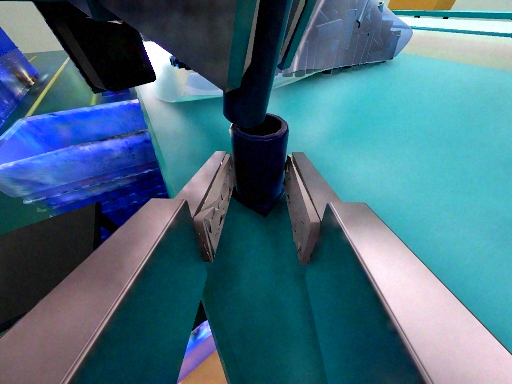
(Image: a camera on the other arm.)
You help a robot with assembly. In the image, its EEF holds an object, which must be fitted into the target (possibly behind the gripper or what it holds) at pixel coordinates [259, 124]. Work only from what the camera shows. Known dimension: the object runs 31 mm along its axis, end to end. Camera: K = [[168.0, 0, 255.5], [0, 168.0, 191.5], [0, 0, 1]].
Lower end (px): (244, 115)
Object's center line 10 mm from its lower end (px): (248, 78)
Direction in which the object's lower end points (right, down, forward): [-0.17, 0.56, 0.81]
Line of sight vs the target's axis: 64°
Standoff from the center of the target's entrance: 0.0033 m
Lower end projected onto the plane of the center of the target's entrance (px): (244, 125)
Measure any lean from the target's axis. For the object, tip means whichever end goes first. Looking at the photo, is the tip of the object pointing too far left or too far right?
It's pointing too far left.
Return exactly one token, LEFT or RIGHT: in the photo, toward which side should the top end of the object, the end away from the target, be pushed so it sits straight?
LEFT
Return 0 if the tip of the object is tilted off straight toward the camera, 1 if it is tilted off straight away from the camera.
1
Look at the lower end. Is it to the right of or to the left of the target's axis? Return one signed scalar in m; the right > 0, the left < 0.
-0.0047
